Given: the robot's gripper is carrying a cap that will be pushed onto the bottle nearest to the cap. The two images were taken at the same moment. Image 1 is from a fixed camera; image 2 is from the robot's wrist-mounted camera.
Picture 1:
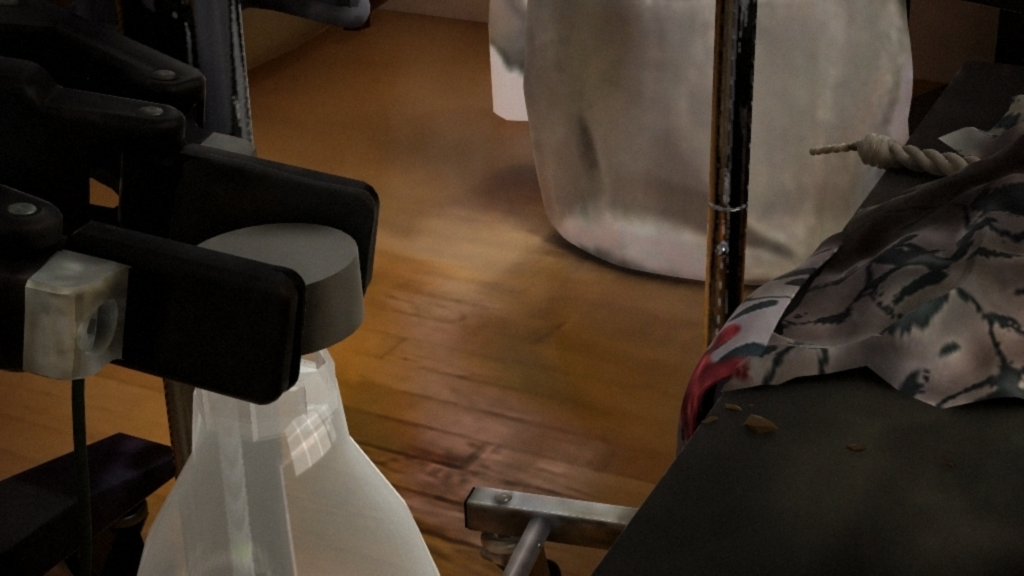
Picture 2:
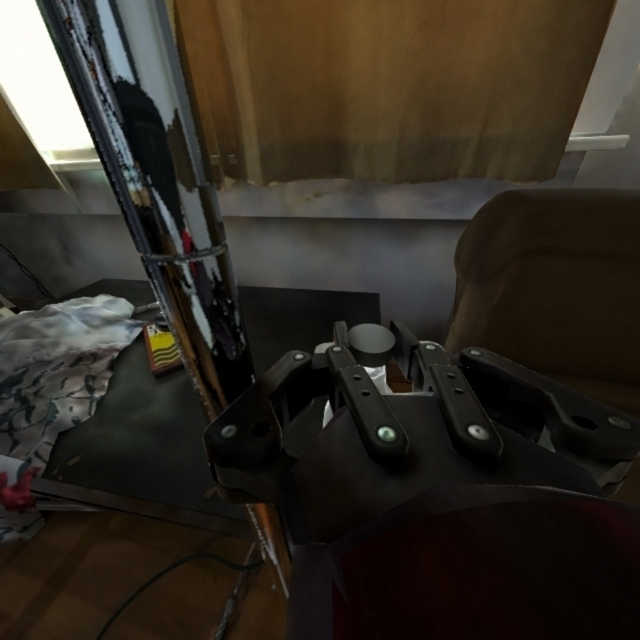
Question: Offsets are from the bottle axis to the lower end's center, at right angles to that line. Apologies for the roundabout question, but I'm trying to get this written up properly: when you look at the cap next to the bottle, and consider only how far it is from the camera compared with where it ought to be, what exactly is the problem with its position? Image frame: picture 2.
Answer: It's too far from the camera
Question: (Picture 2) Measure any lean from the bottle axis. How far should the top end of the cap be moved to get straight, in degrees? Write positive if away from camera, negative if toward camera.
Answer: +2°
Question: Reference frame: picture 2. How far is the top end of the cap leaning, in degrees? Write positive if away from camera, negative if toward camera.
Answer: -2°
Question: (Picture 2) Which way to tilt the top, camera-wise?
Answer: Away from the camera.
